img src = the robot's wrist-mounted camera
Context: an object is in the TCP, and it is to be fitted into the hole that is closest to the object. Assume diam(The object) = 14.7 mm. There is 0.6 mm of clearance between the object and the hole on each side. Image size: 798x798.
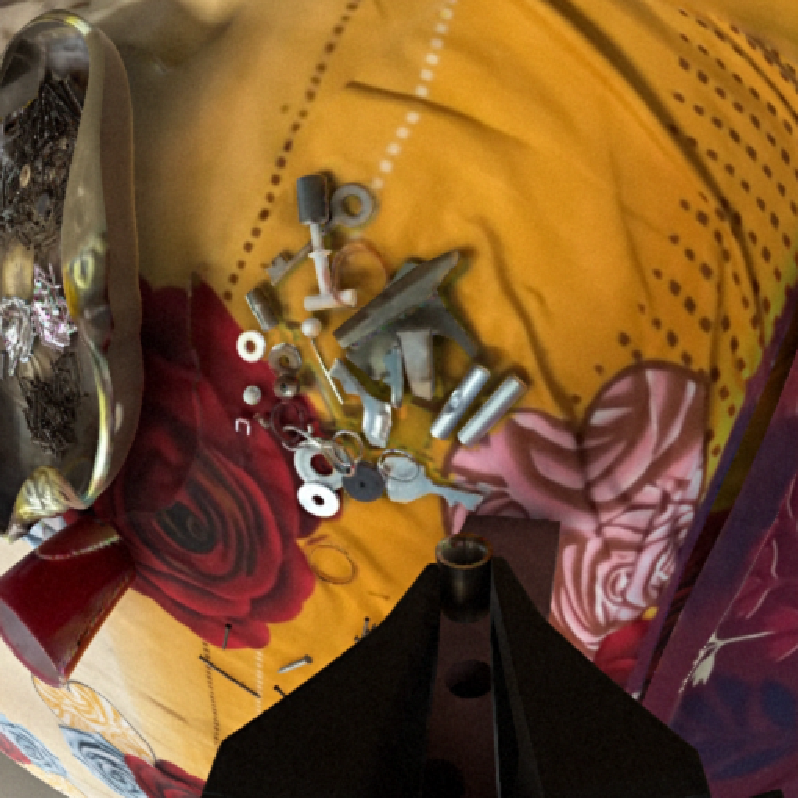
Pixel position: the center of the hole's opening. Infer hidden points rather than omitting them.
(469, 678)

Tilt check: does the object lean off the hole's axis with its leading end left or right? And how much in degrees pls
1° left

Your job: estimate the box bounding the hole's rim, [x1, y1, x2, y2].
[444, 659, 495, 698]

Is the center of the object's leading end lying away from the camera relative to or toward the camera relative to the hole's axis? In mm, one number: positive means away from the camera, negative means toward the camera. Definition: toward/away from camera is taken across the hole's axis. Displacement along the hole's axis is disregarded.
4.8

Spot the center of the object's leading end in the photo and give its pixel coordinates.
(465, 604)

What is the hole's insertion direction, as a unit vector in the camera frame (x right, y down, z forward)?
[0.03, 0.94, 0.34]

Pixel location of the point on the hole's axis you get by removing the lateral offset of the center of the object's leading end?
(465, 616)

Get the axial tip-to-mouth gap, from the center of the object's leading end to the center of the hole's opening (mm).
29.0

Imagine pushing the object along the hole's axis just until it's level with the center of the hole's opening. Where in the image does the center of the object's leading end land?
(469, 666)

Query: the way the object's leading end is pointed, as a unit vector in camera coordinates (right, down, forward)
[0.00, 0.93, 0.37]
